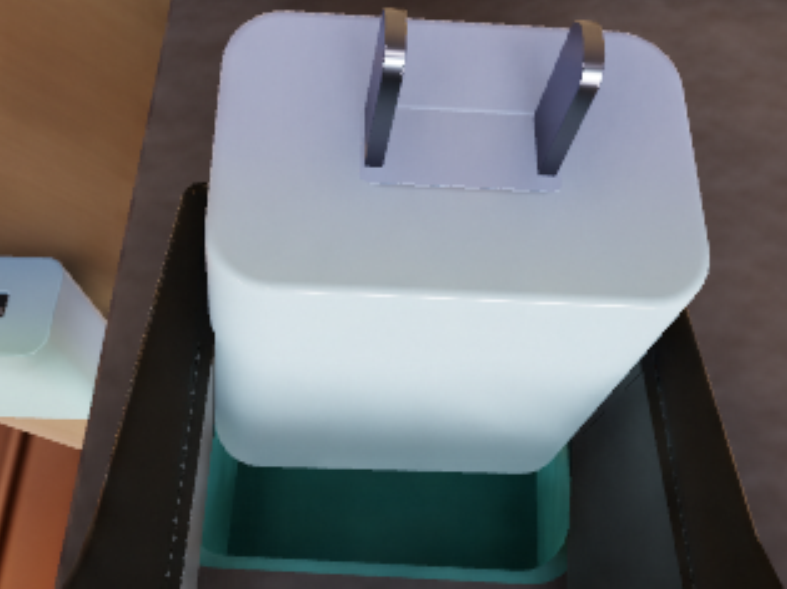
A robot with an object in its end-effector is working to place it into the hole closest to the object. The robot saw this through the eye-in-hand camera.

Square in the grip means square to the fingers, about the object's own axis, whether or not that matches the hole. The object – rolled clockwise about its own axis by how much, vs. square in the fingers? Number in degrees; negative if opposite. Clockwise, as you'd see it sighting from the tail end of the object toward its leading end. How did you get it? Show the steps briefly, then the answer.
Across its leading end, its midline runs from (221, 351) to (556, 363)
Square in the fingers, that would run from (221, 354) to (555, 360)
So it's rolled about 1° clockwise
So: 1
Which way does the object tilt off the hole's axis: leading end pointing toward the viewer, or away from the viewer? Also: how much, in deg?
Away, 1 degree
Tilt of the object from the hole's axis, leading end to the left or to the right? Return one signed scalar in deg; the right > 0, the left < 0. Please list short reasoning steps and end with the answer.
Leading end at (390, 357)
50 mm back along its center line: (465, 132)
If it were straight, that would be at (382, 127)
The difference has a component of 81.9 px to the right
At about 13.96 px/mm, that's 81.9 / 13.96 = 5.9 mm
Its tail end leans asin(5.9 / 50) = 7° that way, so its leading end points to the left
So: -7
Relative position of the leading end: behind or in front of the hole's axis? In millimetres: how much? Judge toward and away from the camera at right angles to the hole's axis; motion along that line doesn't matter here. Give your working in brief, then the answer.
Leading end at (390, 357), hole at (379, 421)
Gap along the axis ≈ 10.1 mm
Pushed straight in, it lands at (391, 386)
Its miss has a component of 33.6 px away from the viewer
Scale that way ≈ 9.05 px/mm
Offset = 33.6 / 9.05 = 3.7 mm
So: Behind, 3.7 mm
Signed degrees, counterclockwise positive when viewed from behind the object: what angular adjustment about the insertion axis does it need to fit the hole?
-3
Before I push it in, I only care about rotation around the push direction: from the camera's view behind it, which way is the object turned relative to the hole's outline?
Counterclockwise
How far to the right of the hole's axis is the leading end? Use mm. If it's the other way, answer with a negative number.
1.6
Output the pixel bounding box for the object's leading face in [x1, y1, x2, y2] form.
[211, 248, 565, 476]
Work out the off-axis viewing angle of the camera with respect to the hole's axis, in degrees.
16 degrees
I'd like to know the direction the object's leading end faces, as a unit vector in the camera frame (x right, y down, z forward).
[-0.11, 0.58, 0.81]
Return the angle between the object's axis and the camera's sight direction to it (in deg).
19 degrees
